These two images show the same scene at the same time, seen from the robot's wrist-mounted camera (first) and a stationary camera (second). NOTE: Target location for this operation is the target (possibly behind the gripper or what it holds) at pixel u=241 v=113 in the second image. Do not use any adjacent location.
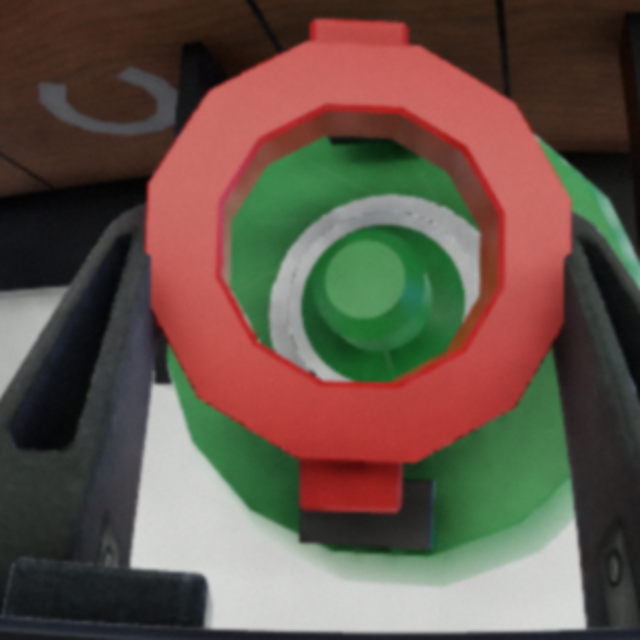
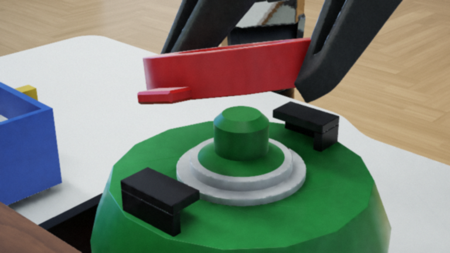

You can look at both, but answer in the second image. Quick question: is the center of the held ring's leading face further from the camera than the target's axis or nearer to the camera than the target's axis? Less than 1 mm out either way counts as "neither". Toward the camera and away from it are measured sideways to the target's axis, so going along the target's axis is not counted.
neither
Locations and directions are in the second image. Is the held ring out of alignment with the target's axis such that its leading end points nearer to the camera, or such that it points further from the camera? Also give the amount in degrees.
nearer, 16°
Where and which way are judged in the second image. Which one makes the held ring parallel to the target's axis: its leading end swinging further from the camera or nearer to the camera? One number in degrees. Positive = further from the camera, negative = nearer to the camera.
16
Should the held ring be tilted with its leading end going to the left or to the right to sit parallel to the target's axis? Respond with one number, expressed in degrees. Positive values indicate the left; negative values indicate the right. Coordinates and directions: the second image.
7
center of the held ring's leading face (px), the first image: x=356, y=257
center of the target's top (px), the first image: x=365, y=278
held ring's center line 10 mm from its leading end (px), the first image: x=360, y=246
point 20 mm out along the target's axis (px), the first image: x=339, y=241
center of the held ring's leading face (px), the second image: x=239, y=86
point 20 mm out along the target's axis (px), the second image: x=241, y=60
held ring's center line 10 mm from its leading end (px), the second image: x=235, y=58
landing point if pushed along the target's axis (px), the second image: x=238, y=113
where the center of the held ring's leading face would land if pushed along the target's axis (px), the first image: x=368, y=275
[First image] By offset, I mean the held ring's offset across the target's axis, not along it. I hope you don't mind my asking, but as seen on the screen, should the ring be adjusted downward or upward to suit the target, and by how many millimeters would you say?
Downward, 1 mm
